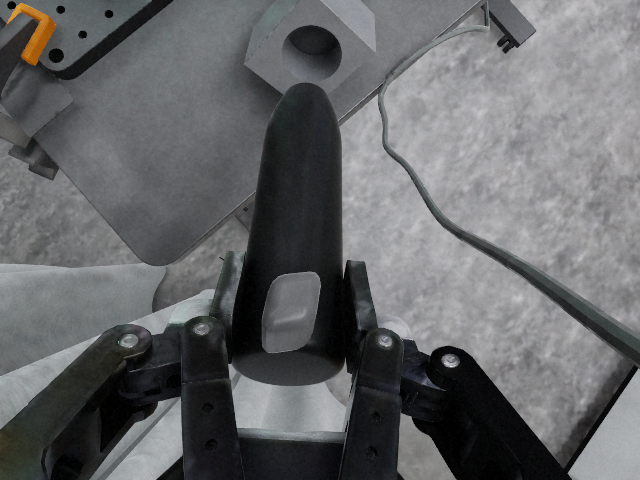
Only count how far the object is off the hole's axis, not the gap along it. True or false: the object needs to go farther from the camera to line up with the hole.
True
